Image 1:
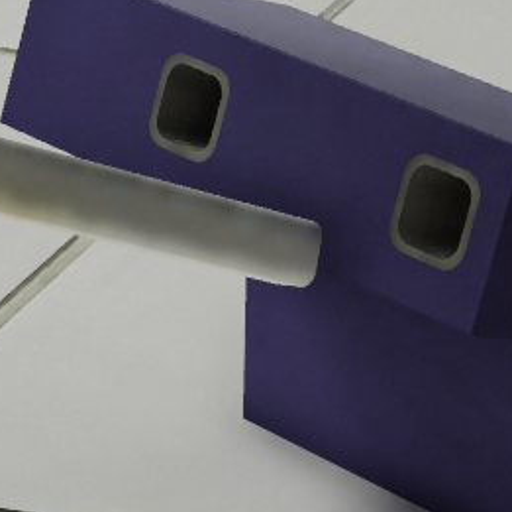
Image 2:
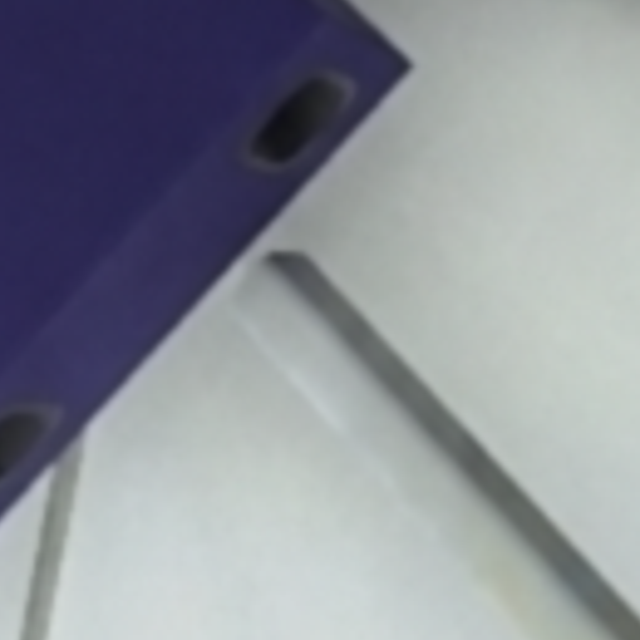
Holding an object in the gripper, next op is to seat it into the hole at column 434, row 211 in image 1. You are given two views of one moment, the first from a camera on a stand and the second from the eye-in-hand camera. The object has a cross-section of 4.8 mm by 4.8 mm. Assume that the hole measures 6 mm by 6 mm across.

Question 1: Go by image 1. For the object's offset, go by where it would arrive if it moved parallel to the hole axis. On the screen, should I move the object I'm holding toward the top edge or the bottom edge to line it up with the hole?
top
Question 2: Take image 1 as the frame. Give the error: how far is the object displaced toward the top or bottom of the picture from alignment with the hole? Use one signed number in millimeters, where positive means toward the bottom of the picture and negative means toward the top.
+4 mm
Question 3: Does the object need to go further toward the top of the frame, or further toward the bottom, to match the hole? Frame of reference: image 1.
Further toward the top
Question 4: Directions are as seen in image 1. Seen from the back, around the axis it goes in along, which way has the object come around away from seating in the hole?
Counterclockwise
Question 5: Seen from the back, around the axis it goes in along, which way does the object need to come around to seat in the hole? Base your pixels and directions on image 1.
Clockwise
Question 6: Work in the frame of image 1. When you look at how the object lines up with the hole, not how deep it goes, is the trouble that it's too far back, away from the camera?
Yes
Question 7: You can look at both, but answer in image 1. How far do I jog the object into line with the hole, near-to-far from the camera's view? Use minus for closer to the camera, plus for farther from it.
-10 mm
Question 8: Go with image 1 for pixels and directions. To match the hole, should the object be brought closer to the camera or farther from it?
Closer
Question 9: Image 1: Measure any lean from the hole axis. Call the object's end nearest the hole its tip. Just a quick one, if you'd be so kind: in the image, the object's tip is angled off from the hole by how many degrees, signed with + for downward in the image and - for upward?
+7°
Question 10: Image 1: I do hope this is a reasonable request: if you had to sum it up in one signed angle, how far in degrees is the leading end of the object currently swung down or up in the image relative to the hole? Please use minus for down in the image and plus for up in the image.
-7°
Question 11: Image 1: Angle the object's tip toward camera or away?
toward
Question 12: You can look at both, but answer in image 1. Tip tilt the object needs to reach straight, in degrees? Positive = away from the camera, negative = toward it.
-2°
